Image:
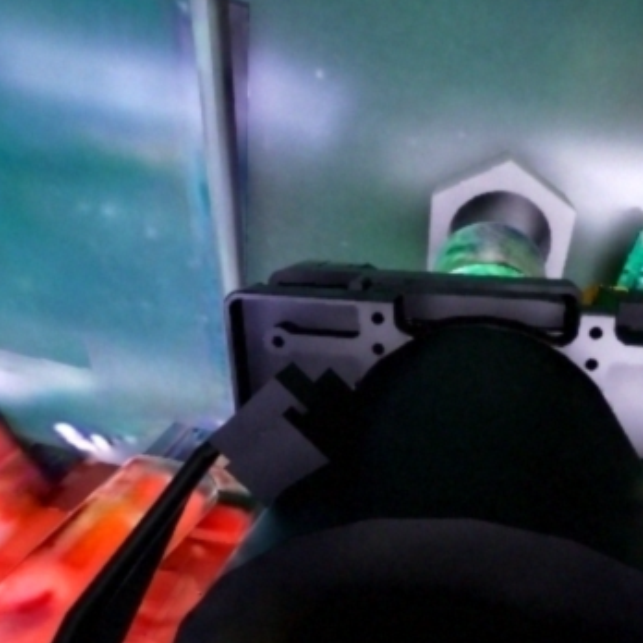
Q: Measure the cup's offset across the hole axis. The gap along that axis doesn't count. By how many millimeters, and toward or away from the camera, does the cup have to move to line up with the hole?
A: 7.8 mm toward the camera.
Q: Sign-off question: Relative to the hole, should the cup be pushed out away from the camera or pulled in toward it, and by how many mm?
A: In toward the camera, 7.8 mm
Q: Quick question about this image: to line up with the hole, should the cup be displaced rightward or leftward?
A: It should be displaced rightward.
